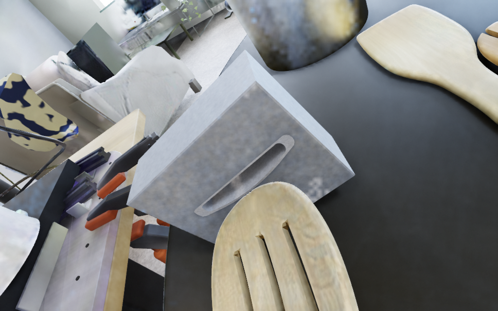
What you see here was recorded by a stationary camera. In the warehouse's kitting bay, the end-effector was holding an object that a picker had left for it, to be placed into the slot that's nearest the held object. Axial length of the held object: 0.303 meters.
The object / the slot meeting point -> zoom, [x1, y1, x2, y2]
[120, 1, 430, 311]
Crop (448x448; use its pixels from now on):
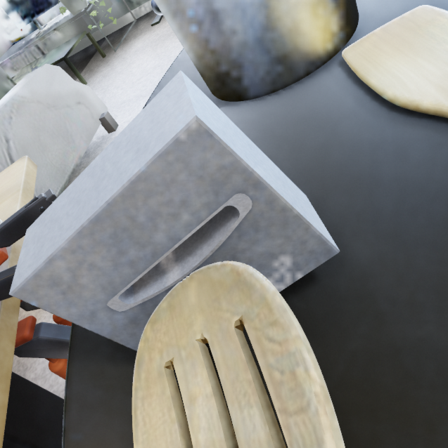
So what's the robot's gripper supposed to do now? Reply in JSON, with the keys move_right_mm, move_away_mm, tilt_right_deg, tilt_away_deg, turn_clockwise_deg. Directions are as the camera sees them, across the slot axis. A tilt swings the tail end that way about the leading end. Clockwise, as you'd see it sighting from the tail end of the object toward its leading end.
{"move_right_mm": -1.0, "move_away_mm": 4.5, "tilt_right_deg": -3, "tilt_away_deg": -3, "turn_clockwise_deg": 0}
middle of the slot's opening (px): [180, 261]
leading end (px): [186, 279]
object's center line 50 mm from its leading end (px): [224, 436]
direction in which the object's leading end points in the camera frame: [-0.19, -0.66, 0.73]
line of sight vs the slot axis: 45°
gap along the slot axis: 12.9 mm
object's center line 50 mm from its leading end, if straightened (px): [212, 434]
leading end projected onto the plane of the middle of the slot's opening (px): [181, 252]
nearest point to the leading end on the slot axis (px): [184, 288]
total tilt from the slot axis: 4°
